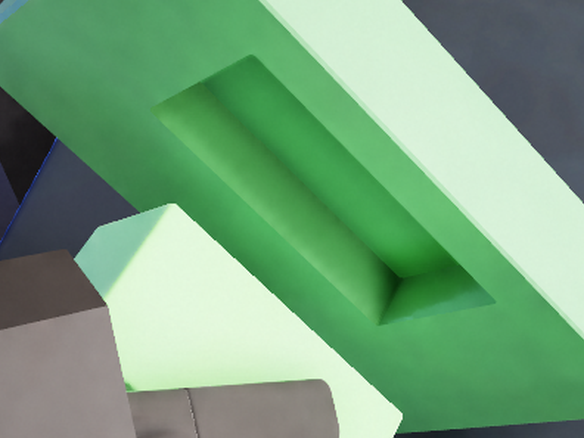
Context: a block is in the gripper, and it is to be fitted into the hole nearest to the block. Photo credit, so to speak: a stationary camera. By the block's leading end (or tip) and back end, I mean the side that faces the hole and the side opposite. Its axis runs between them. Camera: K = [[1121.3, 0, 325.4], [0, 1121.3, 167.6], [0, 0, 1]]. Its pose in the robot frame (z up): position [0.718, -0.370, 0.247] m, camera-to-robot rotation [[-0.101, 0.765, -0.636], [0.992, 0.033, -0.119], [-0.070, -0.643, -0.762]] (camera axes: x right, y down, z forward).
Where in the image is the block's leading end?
(250, 319)

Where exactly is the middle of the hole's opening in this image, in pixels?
(321, 205)

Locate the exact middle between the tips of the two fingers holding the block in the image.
(273, 417)

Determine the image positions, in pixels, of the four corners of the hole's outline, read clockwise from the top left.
(147, 109), (252, 53), (498, 303), (376, 326)

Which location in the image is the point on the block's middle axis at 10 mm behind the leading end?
(223, 364)

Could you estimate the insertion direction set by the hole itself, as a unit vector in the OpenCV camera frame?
[0.42, -0.71, 0.56]

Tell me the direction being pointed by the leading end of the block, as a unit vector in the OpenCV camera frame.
[0.45, -0.72, 0.52]

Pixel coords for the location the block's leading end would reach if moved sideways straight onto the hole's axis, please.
(270, 294)

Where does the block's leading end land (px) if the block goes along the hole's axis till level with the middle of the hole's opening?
(300, 234)

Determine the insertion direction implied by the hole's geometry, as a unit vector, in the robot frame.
[-0.94, 0.33, 0.00]

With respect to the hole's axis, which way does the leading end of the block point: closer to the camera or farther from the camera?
Closer

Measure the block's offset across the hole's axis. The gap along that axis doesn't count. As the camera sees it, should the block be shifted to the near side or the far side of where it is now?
the near side

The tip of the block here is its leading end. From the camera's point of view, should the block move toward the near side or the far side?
Toward the near side.

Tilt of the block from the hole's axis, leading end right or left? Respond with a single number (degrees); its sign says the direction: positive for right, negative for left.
1

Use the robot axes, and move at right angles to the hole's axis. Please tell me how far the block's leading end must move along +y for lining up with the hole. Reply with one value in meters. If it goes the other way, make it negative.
0.0051
